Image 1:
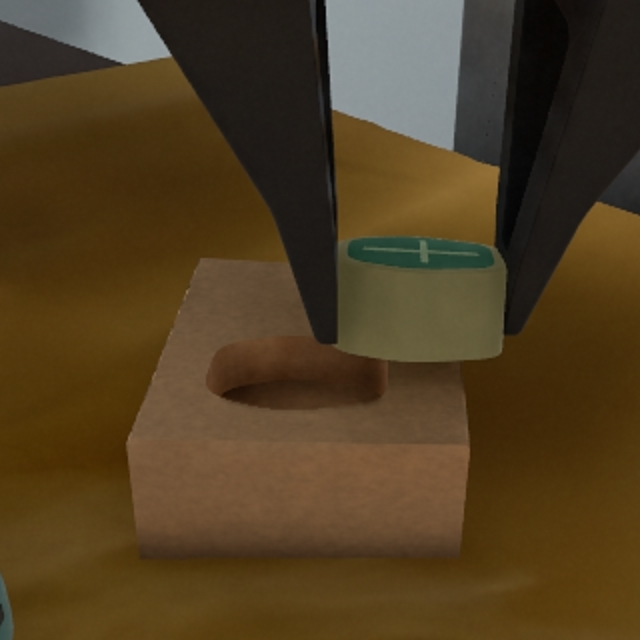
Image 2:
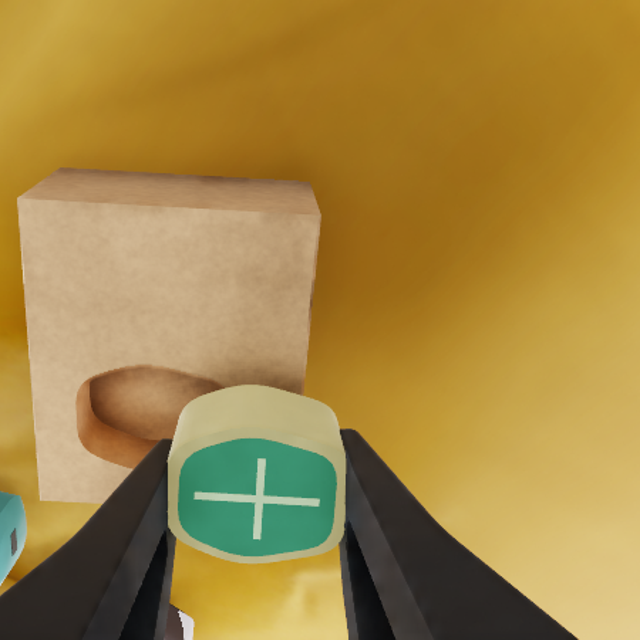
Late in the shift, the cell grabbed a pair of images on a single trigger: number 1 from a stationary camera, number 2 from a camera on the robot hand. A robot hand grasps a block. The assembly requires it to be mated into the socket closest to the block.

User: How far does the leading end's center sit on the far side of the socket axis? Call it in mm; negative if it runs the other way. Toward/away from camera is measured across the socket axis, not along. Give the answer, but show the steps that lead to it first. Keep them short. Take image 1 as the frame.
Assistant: Image 1: leading end at (417, 337), socket at (299, 371)
Image 2: leading end at (256, 447), socket at (153, 420)
Let g be the gap along the axis, d the offset away from image 1's camera, and s the offset to the right in image 1
s ≈ 20.5 mm
In image 1 it looks 5.9 mm out along the axis: 0.85 g + 0.53 d - 0.03 s = 5.9
In image 2 it looks 0.5 mm out along the axis: 0.61 g - 0.77 d - 0.18 s = 0.5
Solving: g = 7.4 mm, d = 0.4 mm
Final answer: 0.4
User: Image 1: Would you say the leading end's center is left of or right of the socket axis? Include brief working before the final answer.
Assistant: Leading end at (417, 337), socket at (299, 371)
Gap along the axis ≈ 7.5 mm
Pushed straight in, it lands at (415, 372)
Its miss has a component of 115.8 px right
Scale that way ≈ 5.64 px/mm
Offset = 115.8 / 5.64 = 20.5 mm
Final answer: right
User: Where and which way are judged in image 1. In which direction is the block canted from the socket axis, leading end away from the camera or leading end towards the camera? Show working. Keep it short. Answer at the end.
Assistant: Leading end at (417, 337)
10 mm back along its center line: (420, 285)
If it were straight, that would be at (420, 289)
The difference has a component of 4.6 px away from the camera
At about 2.59 px/mm, that's 4.6 / 2.59 = 1.8 mm
Its tail end leans asin(1.8 / 10) = 10° that way, so its leading end points towards the camera
Final answer: towards
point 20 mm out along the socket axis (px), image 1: (299, 271)
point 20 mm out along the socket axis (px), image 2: (134, 495)
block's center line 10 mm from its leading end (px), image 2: (256, 477)
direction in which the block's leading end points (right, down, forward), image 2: [0.01, -0.15, 0.99]
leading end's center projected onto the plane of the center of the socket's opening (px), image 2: (256, 421)
